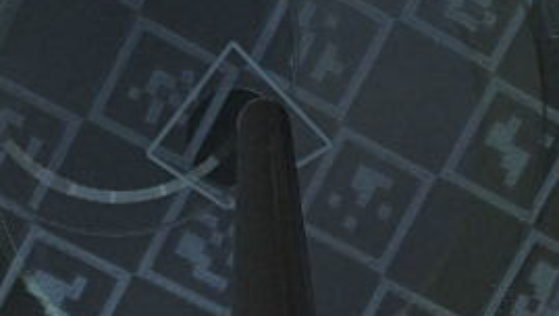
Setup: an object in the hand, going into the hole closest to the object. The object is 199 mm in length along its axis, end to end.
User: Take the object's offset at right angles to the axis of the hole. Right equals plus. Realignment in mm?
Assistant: -1.9 mm

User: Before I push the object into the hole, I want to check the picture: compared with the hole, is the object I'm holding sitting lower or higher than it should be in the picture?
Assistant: higher

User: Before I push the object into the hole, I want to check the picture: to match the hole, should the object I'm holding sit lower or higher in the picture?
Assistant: lower

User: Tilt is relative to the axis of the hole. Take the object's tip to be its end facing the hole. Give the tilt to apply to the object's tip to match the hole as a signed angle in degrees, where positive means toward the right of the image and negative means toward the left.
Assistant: -8.6°

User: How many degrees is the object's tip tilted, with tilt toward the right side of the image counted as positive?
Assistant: 8.6°

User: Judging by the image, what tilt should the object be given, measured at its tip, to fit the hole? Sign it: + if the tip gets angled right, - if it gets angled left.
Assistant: -8.6°
